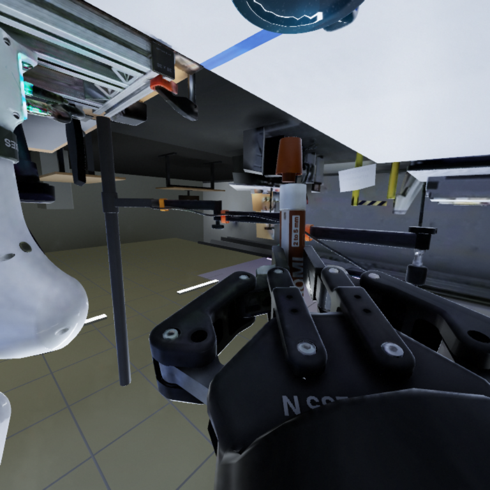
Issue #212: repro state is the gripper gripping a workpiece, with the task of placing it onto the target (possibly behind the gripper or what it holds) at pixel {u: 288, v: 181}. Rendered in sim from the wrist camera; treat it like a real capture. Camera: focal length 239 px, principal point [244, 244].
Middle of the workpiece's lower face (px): [293, 185]
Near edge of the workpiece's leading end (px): [293, 183]
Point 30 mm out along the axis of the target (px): [286, 224]
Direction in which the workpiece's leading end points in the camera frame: [0.00, -1.00, -0.09]
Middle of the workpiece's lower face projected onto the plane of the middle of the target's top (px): [293, 181]

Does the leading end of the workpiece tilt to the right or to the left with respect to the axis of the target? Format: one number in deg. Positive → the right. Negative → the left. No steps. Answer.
-2

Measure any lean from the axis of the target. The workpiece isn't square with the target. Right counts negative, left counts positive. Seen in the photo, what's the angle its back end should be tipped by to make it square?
2°

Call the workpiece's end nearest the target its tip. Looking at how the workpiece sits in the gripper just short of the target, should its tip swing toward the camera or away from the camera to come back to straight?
Its tip should swing 5° toward the camera.
